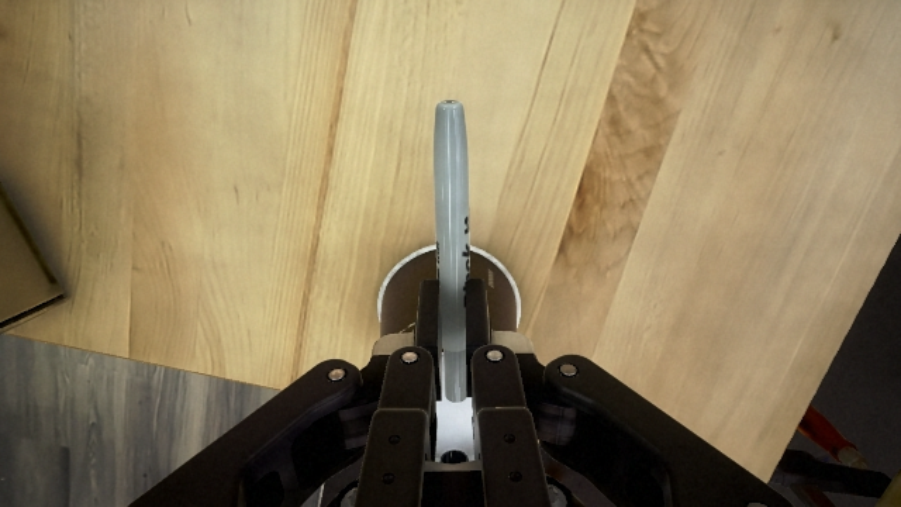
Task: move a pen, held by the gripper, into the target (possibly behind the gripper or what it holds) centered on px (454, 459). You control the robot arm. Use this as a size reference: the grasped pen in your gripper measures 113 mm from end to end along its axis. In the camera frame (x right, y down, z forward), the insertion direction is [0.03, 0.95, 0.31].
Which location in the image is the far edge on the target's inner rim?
[454, 451]
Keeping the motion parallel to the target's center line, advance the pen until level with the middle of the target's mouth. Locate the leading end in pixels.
[458, 466]
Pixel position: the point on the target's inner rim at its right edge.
[466, 459]
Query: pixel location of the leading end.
[456, 394]
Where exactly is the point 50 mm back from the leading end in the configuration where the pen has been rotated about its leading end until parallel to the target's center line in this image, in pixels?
[452, 275]
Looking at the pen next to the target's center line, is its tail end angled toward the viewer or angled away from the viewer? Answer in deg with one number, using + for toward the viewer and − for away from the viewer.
11.2
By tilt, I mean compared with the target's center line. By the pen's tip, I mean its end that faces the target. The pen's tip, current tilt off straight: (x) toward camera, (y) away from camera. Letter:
y
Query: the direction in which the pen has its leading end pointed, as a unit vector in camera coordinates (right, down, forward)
[0.02, 0.87, 0.49]
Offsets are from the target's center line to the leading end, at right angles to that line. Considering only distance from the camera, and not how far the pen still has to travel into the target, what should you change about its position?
Move it farther from the camera
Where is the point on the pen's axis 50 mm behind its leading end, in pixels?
[453, 288]
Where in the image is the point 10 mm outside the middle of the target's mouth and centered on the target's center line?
[453, 440]
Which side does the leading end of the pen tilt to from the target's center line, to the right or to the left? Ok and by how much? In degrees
left, 0.4 degrees
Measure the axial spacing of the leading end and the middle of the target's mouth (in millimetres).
35.2 mm
